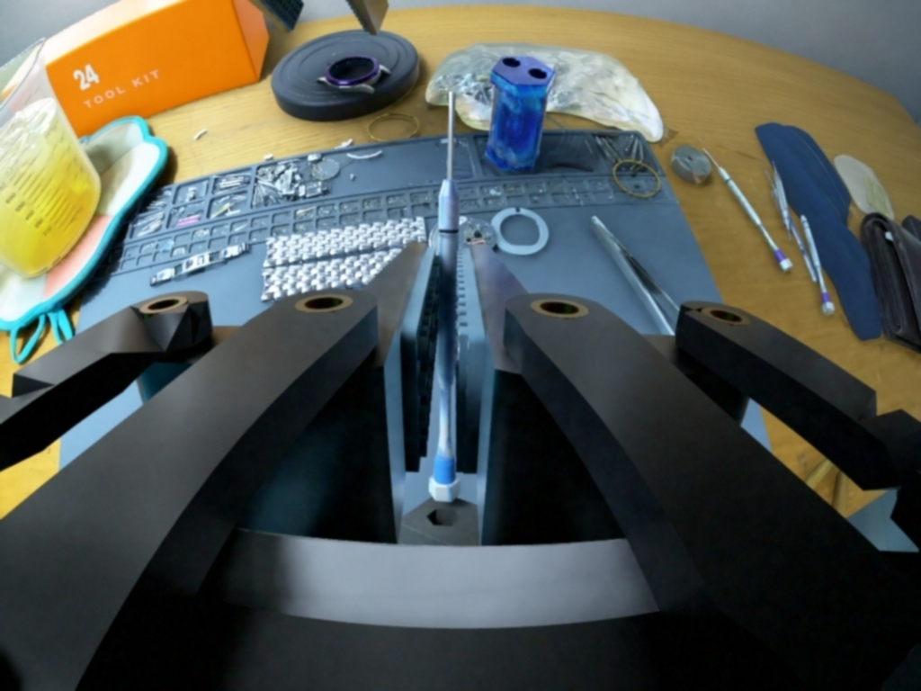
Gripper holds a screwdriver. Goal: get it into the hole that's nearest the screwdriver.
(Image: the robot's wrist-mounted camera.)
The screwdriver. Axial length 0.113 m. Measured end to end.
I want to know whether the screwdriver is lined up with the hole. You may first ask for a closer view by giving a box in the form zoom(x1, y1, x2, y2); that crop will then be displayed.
zoom(390, 370, 560, 540)
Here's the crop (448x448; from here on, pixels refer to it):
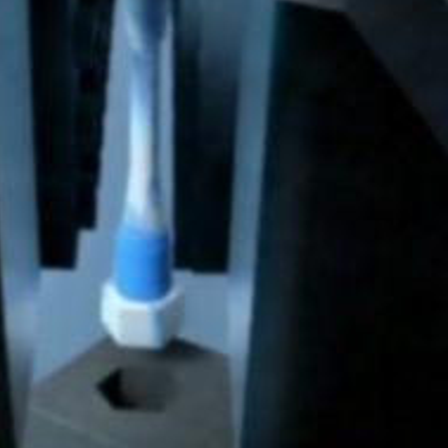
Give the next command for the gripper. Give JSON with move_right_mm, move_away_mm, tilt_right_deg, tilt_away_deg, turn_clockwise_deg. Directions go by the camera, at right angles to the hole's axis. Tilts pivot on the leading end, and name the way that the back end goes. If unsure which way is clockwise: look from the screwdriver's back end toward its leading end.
{"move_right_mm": -0.2, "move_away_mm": -6.9, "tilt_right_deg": 0, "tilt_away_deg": 8, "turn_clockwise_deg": 0}
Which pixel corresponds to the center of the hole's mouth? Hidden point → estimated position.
(140, 388)
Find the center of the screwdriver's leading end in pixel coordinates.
(143, 326)
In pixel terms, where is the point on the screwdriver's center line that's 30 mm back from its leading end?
(145, 101)
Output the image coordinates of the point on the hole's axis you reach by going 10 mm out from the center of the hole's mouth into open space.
(141, 314)
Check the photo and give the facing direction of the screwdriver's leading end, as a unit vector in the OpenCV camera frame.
[-0.03, 0.94, 0.33]
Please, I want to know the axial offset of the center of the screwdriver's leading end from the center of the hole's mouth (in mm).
4.3 mm
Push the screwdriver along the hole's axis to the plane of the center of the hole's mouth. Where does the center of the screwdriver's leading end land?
(142, 356)
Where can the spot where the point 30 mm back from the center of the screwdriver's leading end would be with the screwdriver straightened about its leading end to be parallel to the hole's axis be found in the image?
(146, 87)
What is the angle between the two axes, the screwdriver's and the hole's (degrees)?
7.5°
